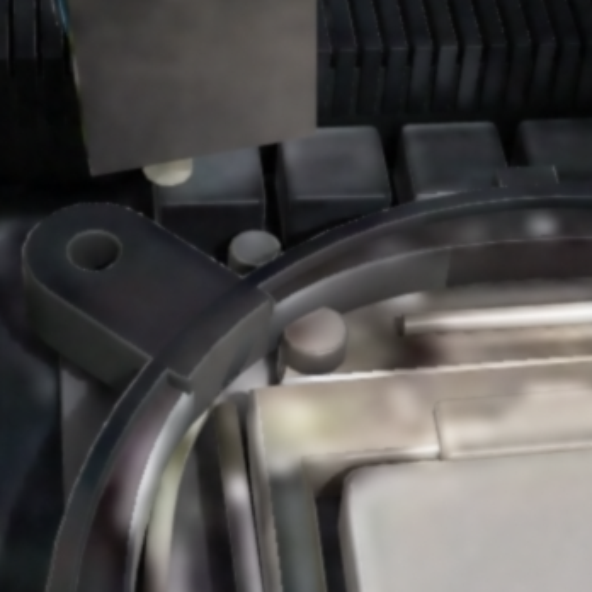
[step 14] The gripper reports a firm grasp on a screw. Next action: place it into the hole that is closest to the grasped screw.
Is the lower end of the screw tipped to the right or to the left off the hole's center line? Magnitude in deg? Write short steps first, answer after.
Lower end at (167, 171)
10 mm back along its center line: (169, 83)
If it were straight, that would be at (169, 82)
The difference has a component of 0.2 px to the left
At about 13.0 px/mm, that's 0.2 / 13.0 = 0.0 mm
Its rear end leans asin(0.0 / 10) = 0° that way
So: 0 deg

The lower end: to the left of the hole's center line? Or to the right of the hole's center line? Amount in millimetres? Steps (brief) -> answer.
Lower end at (167, 171), hole at (94, 250)
Gap along the axis ≈ 10.0 mm
Pushed straight in, it lands at (166, 252)
Its miss has a component of 72.3 px to the right
Scale that way ≈ 12.0 px/mm
Offset = 72.3 / 12.0 = 6.0 mm
So: right, 6.0 mm

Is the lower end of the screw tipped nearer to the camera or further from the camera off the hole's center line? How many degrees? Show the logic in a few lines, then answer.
If it were straight, the screw would be seen about 44° from end-on
It's seen about 44° from end-on
Its rear end leans 44 - 44 = 0°
So: 0 deg
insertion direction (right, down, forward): [-0.16, 0.72, 0.68]
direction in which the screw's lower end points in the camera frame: [-0.16, 0.71, 0.69]
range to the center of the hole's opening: 16.7 cm
